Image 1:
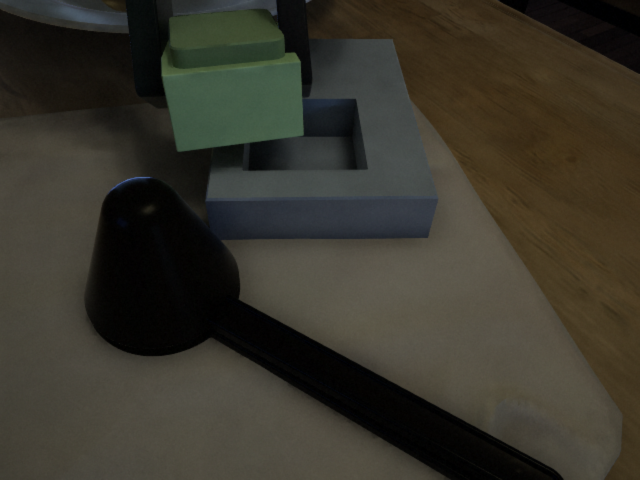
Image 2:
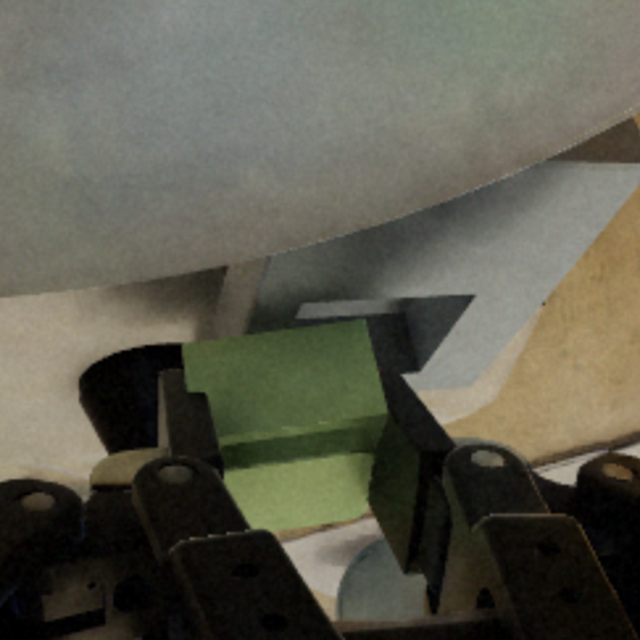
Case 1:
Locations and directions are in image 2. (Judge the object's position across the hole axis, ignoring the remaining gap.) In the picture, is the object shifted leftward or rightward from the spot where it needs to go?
It's shifted leftward.
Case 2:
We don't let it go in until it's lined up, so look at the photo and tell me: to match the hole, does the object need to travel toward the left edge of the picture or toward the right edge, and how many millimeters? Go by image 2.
Toward the right edge, 18.4 mm
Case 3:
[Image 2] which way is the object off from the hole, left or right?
left
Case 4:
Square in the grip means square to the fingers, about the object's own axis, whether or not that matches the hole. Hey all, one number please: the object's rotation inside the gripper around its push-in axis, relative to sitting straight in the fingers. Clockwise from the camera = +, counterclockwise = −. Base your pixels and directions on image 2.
-8.8°
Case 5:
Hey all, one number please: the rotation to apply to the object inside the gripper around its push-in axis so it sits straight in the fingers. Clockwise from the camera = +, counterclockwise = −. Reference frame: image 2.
8.8°
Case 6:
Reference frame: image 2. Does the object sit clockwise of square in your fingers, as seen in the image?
No
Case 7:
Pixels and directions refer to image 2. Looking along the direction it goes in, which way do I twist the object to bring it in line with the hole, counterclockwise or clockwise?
Twist it 10.4° clockwise.
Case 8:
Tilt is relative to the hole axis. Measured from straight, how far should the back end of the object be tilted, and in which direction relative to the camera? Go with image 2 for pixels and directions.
9.8°, away from the camera
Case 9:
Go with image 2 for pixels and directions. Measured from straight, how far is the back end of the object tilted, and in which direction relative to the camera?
9.8°, toward the camera
